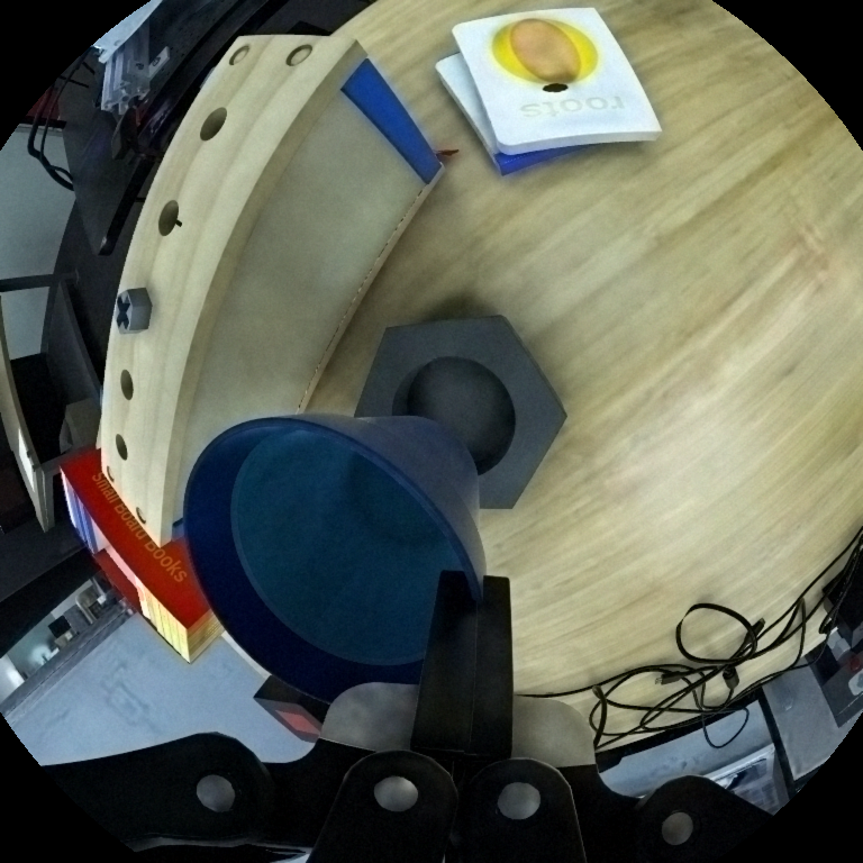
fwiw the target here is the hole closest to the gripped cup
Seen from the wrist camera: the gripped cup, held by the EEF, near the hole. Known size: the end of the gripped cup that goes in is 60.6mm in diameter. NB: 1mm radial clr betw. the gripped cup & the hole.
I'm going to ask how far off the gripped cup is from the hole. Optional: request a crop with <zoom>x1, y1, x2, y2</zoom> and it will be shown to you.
<zoom>260, 290, 700, 730</zoom>
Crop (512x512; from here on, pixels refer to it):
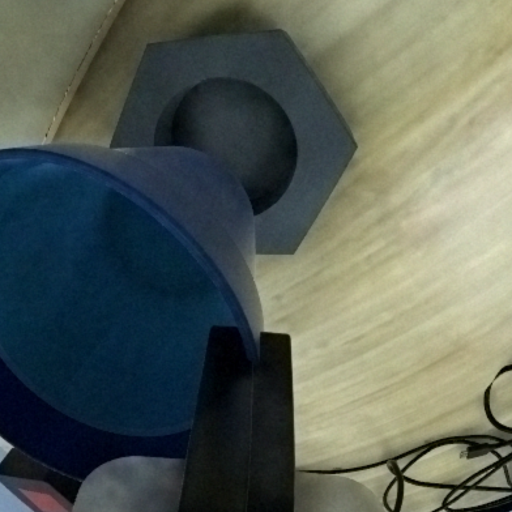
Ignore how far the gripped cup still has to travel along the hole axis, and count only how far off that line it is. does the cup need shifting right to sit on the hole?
yes
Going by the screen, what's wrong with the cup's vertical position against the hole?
It's low
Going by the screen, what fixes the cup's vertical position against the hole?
Bring it higher
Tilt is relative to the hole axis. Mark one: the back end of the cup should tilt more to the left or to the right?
left
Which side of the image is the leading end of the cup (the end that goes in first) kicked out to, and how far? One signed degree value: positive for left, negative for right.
2°
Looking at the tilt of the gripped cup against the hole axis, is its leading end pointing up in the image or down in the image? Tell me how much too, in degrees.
Down, 7 deg
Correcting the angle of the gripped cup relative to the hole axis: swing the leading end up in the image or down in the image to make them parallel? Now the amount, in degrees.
Up, 7 deg
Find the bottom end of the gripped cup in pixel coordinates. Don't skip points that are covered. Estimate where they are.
[176, 224]
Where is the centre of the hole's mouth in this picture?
[222, 152]
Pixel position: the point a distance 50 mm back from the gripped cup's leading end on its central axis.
[119, 285]
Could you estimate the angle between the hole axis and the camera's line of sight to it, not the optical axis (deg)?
19 deg
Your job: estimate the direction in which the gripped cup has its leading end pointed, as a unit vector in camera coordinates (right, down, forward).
[0.23, -0.17, 0.96]
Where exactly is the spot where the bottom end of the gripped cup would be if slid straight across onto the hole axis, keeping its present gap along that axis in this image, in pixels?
[198, 181]
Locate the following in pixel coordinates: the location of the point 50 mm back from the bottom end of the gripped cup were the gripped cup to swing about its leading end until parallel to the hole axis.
[114, 304]
